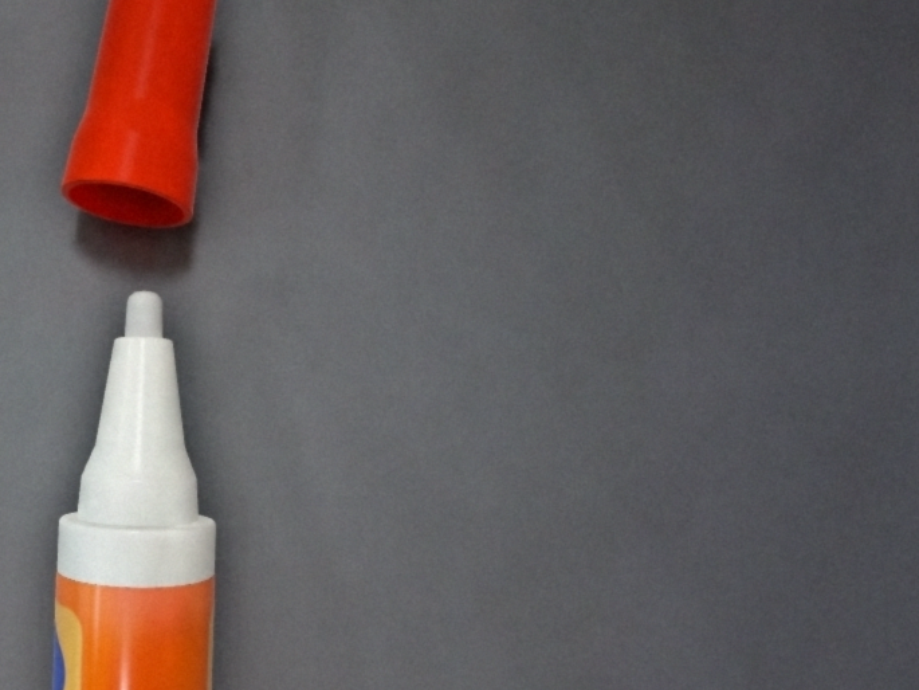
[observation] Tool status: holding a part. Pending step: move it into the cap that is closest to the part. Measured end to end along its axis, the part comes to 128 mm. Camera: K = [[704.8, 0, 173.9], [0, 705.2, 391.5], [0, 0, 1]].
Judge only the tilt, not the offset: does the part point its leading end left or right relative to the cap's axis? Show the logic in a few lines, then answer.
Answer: Leading end at (145, 292)
30 mm back along its center line: (135, 583)
If it were straight, that would be at (94, 579)
The difference has a component of 41.7 px right
At about 9.79 px/mm, that's 41.7 / 9.79 = 4.3 mm
Its tail end leans asin(4.3 / 30) = 8° that way, so its leading end points left
Answer: left

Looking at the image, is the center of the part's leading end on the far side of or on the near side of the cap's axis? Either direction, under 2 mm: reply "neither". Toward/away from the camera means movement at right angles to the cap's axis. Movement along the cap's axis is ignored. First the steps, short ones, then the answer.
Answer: Leading end at (145, 292), cap at (126, 205)
Gap along the axis ≈ 9.5 mm
Pushed straight in, it lands at (160, 204)
Its miss has a component of 8.1 px to the near side
Scale that way ≈ 2.87 px/mm
Offset = 8.1 / 2.87 = 2.8 mm
Answer: near side
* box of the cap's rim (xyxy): [68, 183, 184, 225]
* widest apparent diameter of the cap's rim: 118 px
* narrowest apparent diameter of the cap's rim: 35 px
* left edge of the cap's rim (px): (68, 193)
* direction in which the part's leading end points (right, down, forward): [0.03, -1.00, 0.05]
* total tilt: 8°
